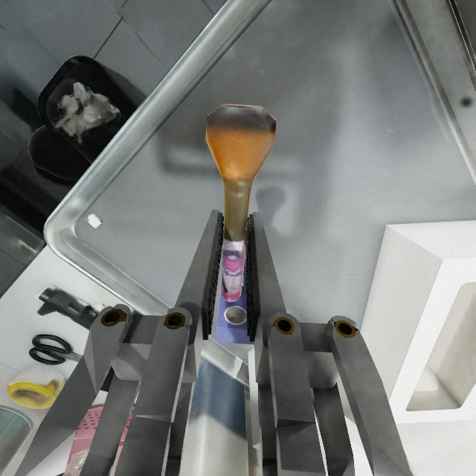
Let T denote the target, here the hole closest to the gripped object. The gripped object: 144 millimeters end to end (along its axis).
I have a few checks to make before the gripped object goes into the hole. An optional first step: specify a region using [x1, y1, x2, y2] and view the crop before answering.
[190, 240, 300, 350]
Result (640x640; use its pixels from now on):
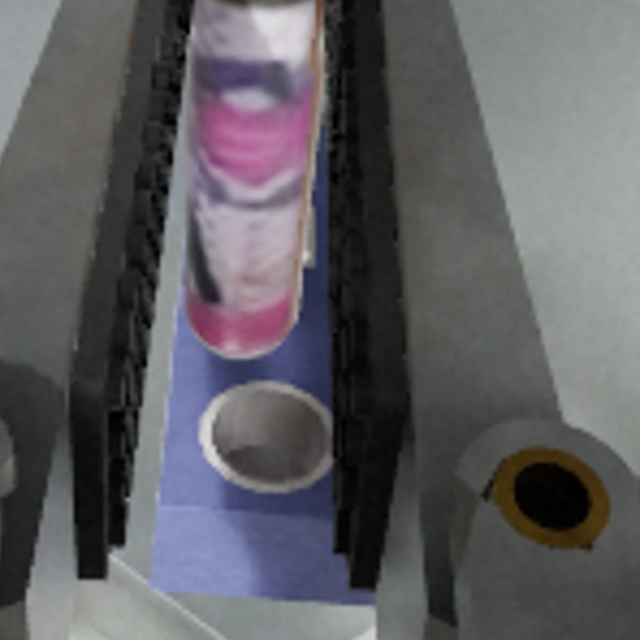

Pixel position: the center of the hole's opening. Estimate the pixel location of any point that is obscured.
(269, 435)

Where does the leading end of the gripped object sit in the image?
(239, 325)

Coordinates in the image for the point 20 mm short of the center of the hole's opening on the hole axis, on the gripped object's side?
(284, 366)

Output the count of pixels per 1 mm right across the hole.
6.4

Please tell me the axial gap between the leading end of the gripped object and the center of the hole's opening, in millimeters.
25.7

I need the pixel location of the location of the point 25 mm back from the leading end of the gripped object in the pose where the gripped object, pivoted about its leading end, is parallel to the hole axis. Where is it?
(257, 220)

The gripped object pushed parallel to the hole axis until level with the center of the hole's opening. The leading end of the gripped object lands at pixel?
(224, 416)

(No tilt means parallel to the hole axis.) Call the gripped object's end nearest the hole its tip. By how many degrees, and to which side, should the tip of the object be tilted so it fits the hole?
3° to the left

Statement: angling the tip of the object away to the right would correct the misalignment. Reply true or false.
false

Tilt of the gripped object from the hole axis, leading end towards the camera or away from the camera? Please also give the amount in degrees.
1 degree away
